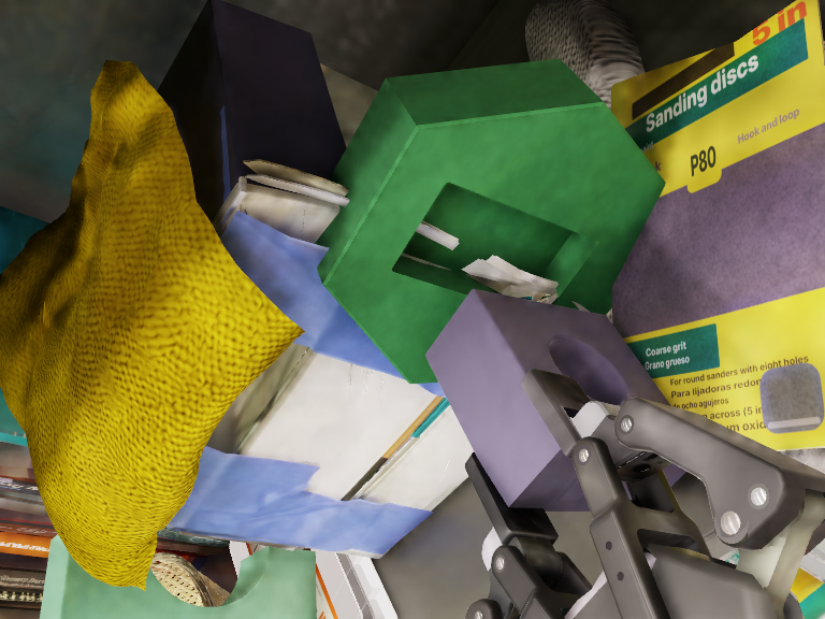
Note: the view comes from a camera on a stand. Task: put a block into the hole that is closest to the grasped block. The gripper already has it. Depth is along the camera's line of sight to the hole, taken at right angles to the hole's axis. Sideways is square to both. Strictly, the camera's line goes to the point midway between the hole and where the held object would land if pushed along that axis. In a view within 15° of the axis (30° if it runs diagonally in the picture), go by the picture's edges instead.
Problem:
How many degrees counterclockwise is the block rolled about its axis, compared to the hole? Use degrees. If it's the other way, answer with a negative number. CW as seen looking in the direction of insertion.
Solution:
2
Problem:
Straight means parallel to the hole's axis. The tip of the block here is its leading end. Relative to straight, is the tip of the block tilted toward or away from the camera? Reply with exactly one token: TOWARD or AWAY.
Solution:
TOWARD
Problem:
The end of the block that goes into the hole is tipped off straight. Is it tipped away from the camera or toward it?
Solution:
toward
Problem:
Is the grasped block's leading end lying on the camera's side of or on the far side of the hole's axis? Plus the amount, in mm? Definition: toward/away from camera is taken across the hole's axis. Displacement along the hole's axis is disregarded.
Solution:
far side, 25.8 mm
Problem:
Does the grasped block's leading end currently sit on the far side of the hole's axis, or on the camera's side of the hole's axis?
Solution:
far side
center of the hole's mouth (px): [498, 255]
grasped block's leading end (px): [518, 334]
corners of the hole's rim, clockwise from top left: [446, 181], [600, 241], [542, 318], [390, 270]
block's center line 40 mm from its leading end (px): [564, 408]
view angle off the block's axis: 55°
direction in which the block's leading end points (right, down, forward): [-0.36, -0.68, 0.64]
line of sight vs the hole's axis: 42°
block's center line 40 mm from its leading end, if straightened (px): [559, 402]
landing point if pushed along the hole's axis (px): [501, 307]
